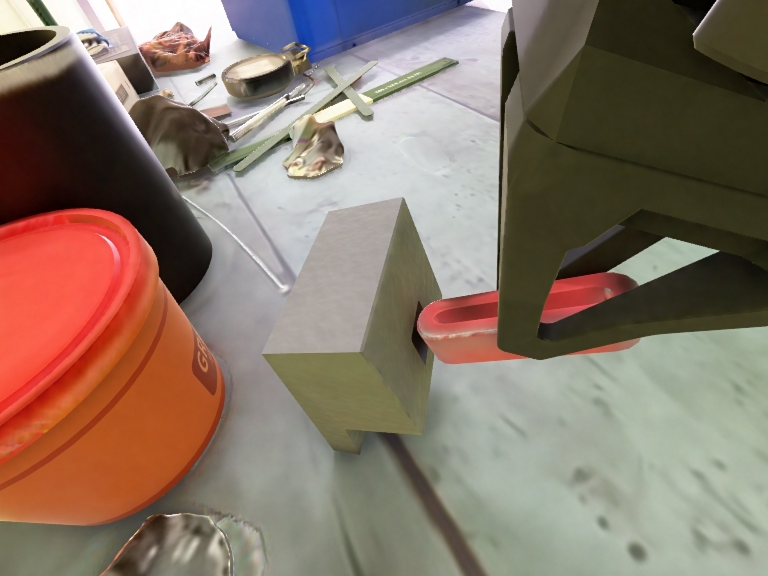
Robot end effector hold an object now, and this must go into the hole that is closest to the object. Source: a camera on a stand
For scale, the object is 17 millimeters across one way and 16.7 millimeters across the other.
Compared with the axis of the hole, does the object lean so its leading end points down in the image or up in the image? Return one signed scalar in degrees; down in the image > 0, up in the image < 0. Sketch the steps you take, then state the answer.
Leading end at (425, 333)
30 mm back along its center line: (510, 323)
If it were straight, that would be at (512, 330)
The difference has a component of 7.4 px up in the image
At about 3.09 px/mm, that's 7.4 / 3.09 = 2.4 mm
Its back end leans asin(2.4 / 30) = 5° that way, so its leading end points down in the image
Final answer: 5
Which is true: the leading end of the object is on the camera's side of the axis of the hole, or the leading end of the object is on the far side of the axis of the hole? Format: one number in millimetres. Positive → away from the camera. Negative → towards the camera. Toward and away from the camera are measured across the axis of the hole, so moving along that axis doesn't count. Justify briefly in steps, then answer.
Leading end at (425, 333), hole at (421, 332)
Gap along the axis ≈ 2.7 mm
Pushed straight in, it lands at (418, 334)
Its miss has a component of 3.7 px towards the camera
Scale that way ≈ 0.86 px/mm
Offset = 3.7 / 0.86 = 4.3 mm
Final answer: -4.3
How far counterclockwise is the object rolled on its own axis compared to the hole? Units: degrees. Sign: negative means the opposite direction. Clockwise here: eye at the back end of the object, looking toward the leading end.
1
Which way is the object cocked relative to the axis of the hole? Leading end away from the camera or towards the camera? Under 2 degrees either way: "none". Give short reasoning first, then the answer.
If it were straight, the object would be seen about 72° from end-on
It's seen about 67° from end-on
Its back end leans 72 - 67 = 5° towards the camera, so its leading end points away from the camera
Final answer: Away
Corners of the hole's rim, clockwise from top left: (418, 299), (431, 326), (425, 366), (410, 340)
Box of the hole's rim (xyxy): [410, 299, 431, 366]
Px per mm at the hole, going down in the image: 2.7
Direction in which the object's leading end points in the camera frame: [-0.87, 0.17, 0.47]
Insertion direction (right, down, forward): [-0.91, 0.08, 0.40]
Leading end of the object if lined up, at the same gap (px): (428, 332)
